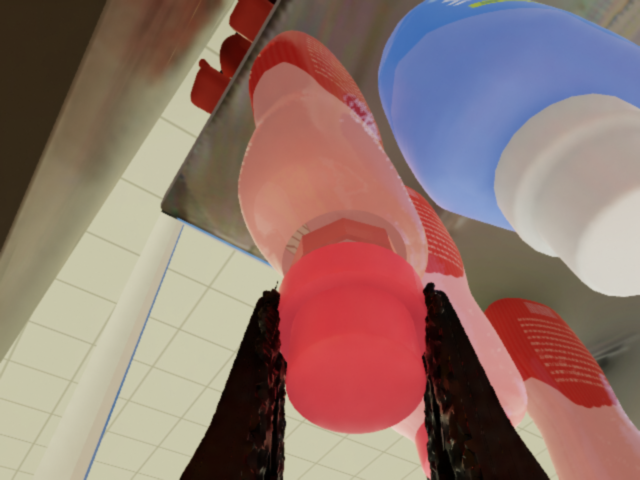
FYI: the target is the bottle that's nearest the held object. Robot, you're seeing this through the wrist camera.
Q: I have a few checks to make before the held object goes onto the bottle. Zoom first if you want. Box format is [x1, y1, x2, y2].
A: [220, 170, 480, 430]
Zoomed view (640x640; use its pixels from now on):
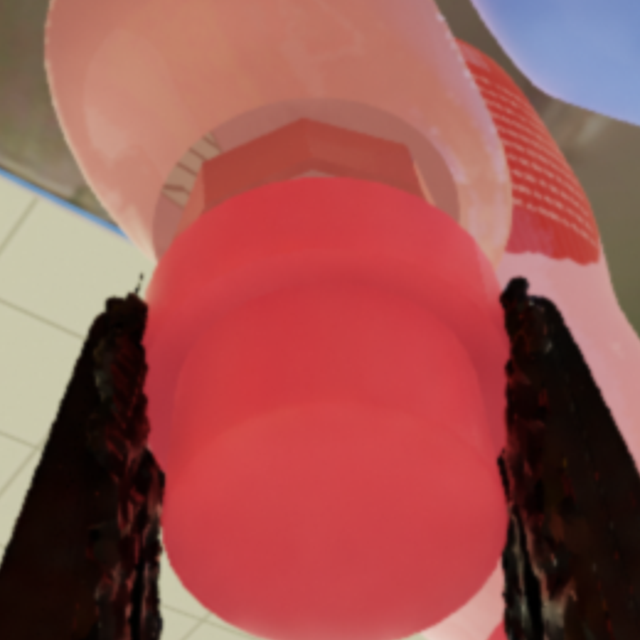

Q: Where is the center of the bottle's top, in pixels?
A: (315, 278)

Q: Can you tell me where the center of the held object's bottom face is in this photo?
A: (322, 335)

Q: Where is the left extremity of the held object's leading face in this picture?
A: (144, 359)

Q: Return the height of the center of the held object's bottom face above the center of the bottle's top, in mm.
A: 8.9 mm

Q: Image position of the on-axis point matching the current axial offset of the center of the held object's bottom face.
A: (325, 334)

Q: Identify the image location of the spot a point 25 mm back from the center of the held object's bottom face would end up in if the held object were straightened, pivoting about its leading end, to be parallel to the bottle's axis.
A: (358, 539)

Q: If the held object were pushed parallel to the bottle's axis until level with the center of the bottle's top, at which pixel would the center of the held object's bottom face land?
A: (312, 279)

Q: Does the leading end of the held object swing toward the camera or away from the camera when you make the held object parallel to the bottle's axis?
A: toward

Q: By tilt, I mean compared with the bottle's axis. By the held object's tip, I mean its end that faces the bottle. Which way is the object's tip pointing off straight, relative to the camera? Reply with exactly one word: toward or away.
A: away
